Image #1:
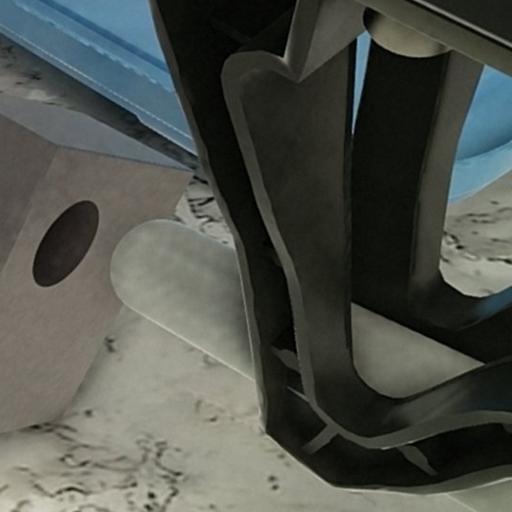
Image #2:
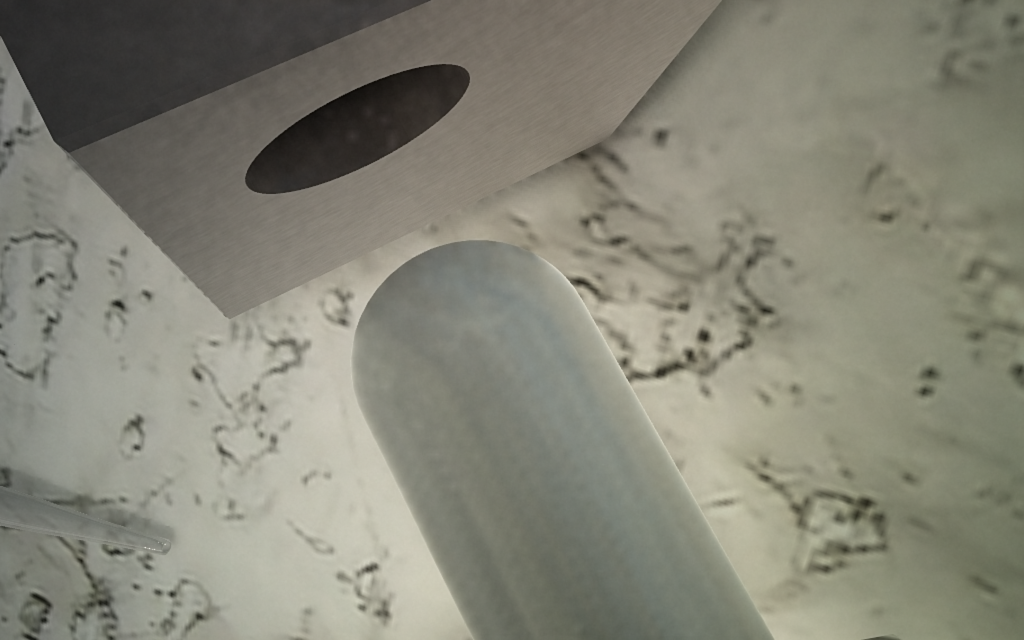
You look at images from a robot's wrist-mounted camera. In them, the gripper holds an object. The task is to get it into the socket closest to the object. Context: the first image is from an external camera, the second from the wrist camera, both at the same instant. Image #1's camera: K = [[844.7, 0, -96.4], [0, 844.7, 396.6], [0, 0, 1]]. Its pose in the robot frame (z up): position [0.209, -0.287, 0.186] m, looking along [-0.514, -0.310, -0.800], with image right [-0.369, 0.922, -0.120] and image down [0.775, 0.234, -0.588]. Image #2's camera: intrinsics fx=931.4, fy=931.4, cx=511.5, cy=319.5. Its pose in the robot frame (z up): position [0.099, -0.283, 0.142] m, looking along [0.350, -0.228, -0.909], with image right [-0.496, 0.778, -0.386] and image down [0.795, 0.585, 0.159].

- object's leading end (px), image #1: [121, 248]
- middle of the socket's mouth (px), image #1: [66, 244]
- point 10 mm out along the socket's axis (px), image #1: [116, 276]
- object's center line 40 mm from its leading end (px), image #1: [385, 387]
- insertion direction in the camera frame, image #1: [-0.65, -0.56, 0.51]
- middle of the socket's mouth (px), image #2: [360, 132]
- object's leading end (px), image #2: [420, 256]
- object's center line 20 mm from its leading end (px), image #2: [591, 581]
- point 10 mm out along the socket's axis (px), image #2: [436, 278]
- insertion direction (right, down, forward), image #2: [-0.46, -0.88, 0.04]
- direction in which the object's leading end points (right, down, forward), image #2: [-0.47, -0.88, 0.10]
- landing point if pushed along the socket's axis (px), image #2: [346, 115]
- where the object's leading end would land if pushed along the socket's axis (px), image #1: [75, 220]

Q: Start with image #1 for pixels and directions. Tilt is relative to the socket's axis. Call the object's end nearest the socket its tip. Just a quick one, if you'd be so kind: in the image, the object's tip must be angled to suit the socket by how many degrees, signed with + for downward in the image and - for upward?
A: -3°

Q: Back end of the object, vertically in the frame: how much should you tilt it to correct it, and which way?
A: 3°, down

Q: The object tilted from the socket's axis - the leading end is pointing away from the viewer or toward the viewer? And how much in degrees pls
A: away, 1°

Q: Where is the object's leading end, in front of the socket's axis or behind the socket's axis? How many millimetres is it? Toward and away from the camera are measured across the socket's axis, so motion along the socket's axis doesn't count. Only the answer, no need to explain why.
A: in front, 1.9 mm

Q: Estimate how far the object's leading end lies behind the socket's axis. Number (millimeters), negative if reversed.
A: -1.9

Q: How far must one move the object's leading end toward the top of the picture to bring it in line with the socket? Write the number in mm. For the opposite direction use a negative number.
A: -3.8

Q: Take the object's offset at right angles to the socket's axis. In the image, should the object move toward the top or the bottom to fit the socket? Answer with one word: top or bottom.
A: bottom
